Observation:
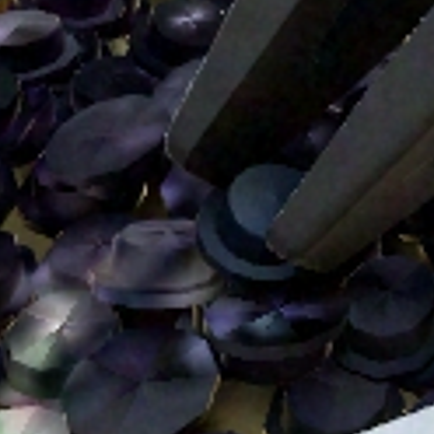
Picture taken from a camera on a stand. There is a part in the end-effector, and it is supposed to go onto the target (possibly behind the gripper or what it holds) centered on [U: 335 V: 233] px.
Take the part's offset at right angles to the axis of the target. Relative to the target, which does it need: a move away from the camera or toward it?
away
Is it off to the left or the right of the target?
left
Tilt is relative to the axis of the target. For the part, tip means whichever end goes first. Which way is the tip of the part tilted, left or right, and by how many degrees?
Left, 14 degrees
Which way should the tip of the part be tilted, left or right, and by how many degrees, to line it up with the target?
Right, 14 degrees
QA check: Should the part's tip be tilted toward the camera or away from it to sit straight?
The tip should be tilted 5° toward the camera.
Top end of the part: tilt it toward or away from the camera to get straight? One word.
away
